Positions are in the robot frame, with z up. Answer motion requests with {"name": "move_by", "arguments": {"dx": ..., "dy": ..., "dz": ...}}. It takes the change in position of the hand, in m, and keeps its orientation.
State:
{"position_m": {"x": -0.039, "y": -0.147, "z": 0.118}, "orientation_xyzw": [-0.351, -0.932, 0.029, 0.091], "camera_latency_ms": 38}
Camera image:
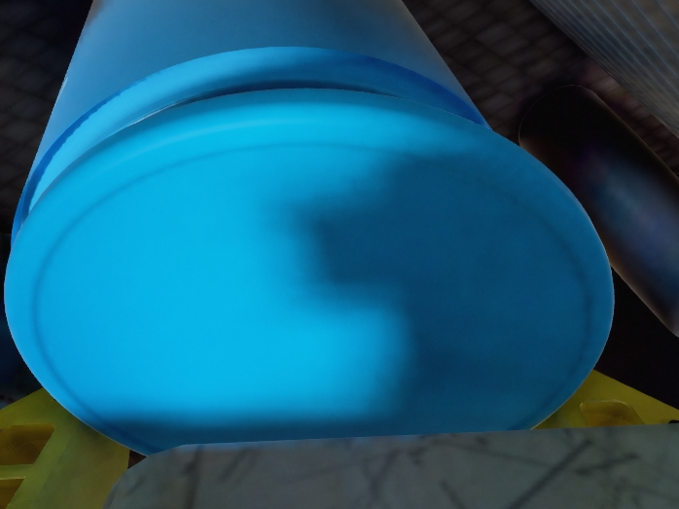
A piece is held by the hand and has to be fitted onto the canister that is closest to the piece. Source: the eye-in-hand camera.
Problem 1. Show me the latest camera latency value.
38 ms

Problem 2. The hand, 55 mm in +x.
{"name": "move_by", "arguments": {"dx": 0.055, "dy": 0.000, "dz": 0.000}}

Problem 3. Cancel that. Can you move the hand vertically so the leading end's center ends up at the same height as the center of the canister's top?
{"name": "move_by", "arguments": {"dx": 0.000, "dy": 0.000, "dz": -0.012}}
